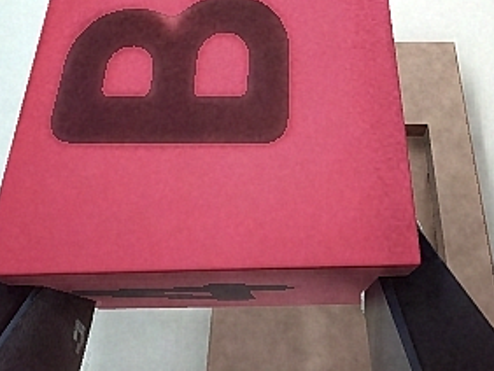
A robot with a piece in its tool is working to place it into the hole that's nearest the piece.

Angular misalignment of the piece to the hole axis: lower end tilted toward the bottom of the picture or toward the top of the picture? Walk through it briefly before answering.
Lower end at [243, 166]
50 mm back along its center line: [214, 65]
If it were straight, that would be at [211, 45]
The difference has a component of 20.3 px toward the bottom of the picture
At about 6.35 px/mm, that's 20.3 / 6.35 = 3.2 mm
Its back end leans asin(3.2 / 50) = 4° that way, so its lower end points toward the top of the picture
Final answer: up
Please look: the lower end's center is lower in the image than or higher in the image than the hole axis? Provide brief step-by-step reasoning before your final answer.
Lower end at [243, 166], hole at [353, 205]
Gap along the axis ≈ 79.3 mm
Pushed straight in, it lands at [265, 254]
Its miss has a component of 49.4 px toward the bottom of the picture
Scale that way ≈ 3.36 px/mm
Offset = 49.4 / 3.36 = 14.7 mm
Final answer: lower
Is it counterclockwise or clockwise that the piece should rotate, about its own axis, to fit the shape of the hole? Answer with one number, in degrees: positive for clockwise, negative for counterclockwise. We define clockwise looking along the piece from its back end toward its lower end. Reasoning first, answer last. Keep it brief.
Across its lower end, its midline runs from [120, 169] to [364, 164]
Matched to the hole, that would run from [120, 165] to [365, 167]
So it's rolled about 1° counterclockwise
Final answer: +1
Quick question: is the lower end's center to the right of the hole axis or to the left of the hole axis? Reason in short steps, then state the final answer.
Lower end at [243, 166], hole at [353, 205]
Gap along the axis ≈ 79.3 mm
Pushed straight in, it lands at [265, 254]
Its miss has a component of 87.9 px left
Scale that way ≈ 3.13 px/mm
Offset = 87.9 / 3.13 = 28.1 mm
Final answer: left
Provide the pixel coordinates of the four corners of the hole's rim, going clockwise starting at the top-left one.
[271, 123], [428, 123], [451, 302], [263, 302]
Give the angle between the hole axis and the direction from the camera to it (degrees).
16
